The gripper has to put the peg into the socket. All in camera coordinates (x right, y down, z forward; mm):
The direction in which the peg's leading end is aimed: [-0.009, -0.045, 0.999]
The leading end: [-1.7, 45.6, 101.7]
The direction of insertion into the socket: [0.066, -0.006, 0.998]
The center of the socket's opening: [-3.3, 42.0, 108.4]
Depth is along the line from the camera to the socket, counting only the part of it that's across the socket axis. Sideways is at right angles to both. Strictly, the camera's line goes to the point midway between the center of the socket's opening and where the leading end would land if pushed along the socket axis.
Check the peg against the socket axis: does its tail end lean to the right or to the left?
right
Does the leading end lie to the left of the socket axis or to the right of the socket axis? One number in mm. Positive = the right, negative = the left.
2.7
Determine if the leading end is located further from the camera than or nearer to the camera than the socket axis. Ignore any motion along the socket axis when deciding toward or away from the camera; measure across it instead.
further
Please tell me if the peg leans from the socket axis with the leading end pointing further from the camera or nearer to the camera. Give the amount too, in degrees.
nearer, 1 degree
